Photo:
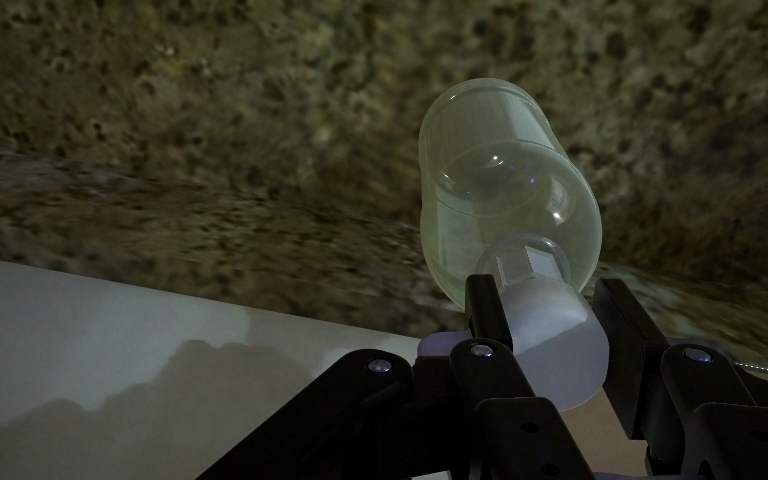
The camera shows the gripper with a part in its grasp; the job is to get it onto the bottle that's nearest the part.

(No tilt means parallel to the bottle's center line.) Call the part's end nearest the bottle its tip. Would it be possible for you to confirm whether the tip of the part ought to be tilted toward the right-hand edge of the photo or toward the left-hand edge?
It ought to be tilted toward the right-hand edge.
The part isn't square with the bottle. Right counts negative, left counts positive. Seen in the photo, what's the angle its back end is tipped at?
-2.3°
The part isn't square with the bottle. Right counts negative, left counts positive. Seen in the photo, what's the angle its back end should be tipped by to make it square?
2.3°
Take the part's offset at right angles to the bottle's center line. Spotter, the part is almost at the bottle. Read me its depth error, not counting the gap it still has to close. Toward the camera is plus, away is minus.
+2 mm
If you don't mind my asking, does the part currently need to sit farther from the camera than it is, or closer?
farther
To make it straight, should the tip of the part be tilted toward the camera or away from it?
The tip should be tilted 9.3° toward the camera.
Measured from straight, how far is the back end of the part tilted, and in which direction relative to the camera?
9.3°, toward the camera
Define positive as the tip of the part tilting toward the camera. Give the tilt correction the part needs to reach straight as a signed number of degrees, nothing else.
9.3
